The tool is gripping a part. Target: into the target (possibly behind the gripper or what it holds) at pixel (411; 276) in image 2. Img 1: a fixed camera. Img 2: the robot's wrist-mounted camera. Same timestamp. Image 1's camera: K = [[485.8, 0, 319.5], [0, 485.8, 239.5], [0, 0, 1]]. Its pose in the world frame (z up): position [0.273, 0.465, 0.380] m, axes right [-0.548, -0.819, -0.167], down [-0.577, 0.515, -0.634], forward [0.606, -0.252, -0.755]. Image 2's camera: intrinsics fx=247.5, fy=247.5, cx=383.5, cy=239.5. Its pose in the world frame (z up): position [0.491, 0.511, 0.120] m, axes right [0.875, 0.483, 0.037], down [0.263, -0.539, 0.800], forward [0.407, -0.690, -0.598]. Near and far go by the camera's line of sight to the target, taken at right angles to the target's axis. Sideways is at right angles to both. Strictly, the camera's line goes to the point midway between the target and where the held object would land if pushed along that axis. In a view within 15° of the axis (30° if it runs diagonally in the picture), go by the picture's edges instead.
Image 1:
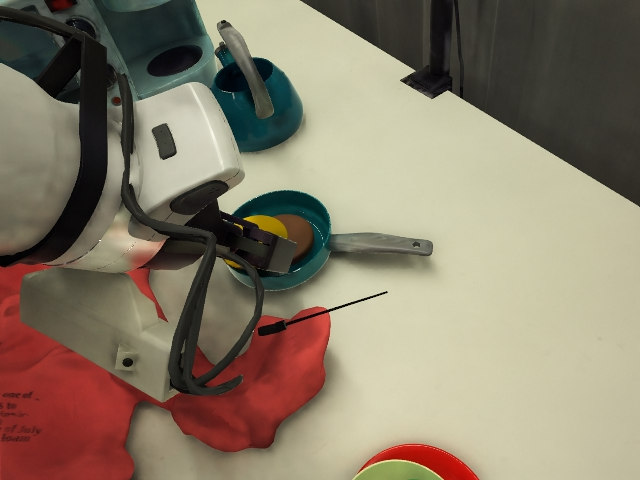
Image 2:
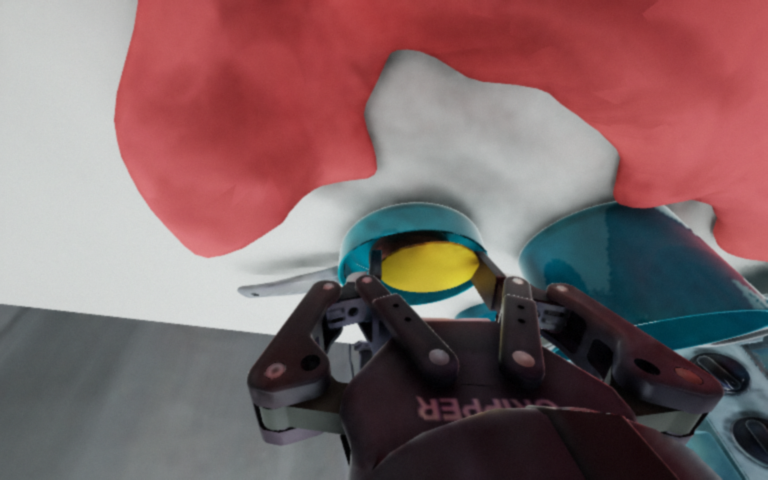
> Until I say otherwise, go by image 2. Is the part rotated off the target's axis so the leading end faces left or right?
right
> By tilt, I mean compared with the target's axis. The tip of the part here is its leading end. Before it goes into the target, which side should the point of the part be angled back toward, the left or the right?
It should be angled back toward the left.
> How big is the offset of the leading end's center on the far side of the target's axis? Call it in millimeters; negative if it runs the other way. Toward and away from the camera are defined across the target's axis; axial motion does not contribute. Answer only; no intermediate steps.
-22
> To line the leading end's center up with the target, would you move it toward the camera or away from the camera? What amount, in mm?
away, 22 mm
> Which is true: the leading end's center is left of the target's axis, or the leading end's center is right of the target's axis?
right
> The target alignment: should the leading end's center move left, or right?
left
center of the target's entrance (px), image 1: (274, 231)
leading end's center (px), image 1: (253, 242)
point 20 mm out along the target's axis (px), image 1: (269, 217)
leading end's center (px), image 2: (427, 268)
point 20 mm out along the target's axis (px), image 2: (414, 300)
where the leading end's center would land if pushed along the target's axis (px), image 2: (425, 258)
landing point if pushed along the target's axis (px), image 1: (256, 247)
